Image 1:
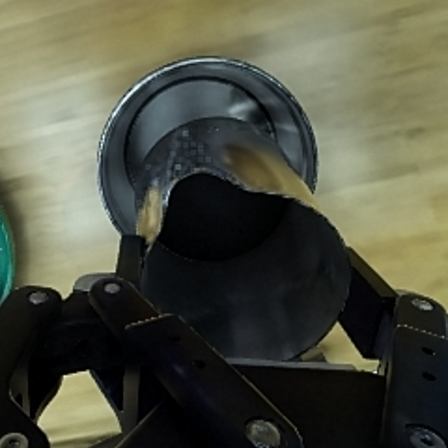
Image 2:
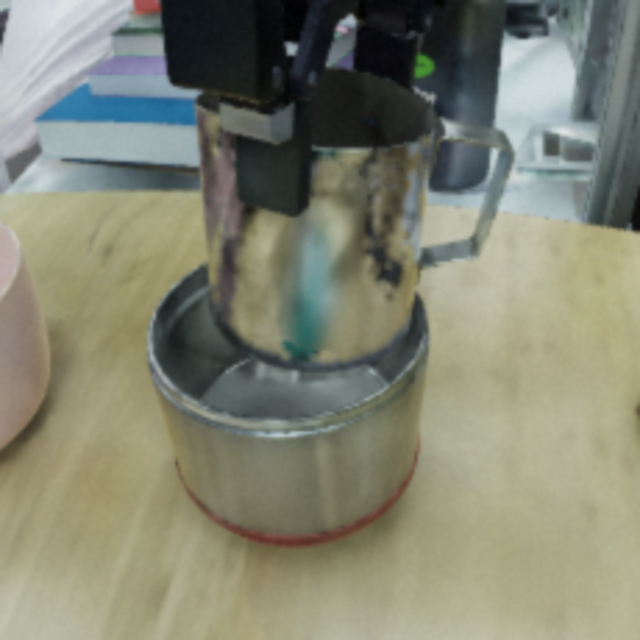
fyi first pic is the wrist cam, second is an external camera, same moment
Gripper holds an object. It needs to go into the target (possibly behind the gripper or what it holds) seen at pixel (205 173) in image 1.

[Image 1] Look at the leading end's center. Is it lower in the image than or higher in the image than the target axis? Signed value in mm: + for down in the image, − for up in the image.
9
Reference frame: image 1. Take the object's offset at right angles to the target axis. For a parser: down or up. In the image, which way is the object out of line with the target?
down
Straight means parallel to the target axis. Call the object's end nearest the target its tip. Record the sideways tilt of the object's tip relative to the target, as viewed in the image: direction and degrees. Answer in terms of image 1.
Left, 2°
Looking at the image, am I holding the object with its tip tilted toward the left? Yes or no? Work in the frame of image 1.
Yes
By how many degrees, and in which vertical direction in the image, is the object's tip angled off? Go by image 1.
6° up
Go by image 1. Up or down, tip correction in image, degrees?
Down 6°
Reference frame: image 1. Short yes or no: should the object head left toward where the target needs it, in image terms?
Yes
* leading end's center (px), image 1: (213, 195)
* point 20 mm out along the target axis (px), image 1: (208, 182)
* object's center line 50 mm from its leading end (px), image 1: (227, 240)
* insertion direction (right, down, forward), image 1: [0.06, -0.27, 0.96]
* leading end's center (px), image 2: (310, 302)
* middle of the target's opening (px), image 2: (286, 317)
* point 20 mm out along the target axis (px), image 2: (282, 278)
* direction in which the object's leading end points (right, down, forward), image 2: [-0.09, 0.59, 0.80]
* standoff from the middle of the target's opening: 8 mm
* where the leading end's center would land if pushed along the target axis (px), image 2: (311, 317)
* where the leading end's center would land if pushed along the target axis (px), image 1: (212, 191)
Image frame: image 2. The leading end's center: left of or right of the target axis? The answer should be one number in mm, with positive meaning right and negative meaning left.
10
